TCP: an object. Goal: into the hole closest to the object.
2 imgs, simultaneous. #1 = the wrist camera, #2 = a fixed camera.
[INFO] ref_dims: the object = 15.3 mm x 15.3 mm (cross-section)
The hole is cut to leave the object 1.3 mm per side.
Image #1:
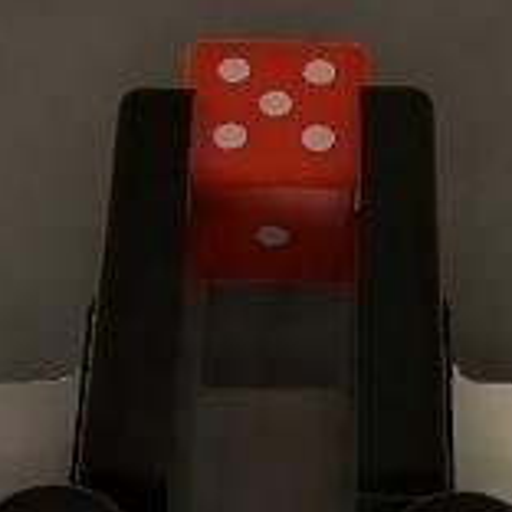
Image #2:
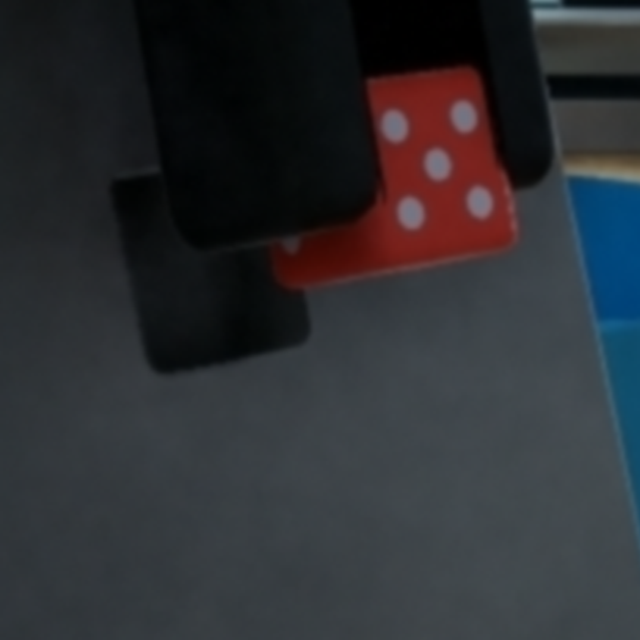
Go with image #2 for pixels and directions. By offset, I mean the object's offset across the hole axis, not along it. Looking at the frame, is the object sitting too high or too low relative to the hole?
Too high
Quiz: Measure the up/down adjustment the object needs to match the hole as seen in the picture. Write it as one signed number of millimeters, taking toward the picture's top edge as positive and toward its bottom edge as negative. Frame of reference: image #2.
-3.2 mm
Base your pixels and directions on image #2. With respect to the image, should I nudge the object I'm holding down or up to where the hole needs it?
down
